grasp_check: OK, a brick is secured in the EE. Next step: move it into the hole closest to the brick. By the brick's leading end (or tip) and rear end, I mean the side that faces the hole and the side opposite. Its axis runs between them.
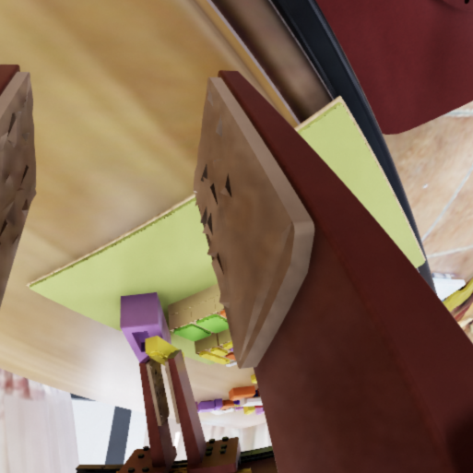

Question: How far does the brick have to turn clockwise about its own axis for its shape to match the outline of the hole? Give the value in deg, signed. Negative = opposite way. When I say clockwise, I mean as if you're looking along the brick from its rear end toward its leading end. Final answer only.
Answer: 22
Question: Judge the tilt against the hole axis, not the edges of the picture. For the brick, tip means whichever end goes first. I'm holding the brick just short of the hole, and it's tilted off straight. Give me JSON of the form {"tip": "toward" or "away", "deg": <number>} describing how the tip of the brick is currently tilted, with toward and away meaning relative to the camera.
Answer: {"tip": "away", "deg": 3}
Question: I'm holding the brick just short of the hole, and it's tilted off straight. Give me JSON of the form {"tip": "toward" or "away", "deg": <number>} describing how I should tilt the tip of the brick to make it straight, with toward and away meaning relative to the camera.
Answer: {"tip": "toward", "deg": 3}
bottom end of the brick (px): (165, 346)
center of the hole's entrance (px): (144, 342)
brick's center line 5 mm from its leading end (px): (165, 353)
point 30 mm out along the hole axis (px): (144, 388)
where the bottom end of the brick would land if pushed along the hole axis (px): (165, 340)
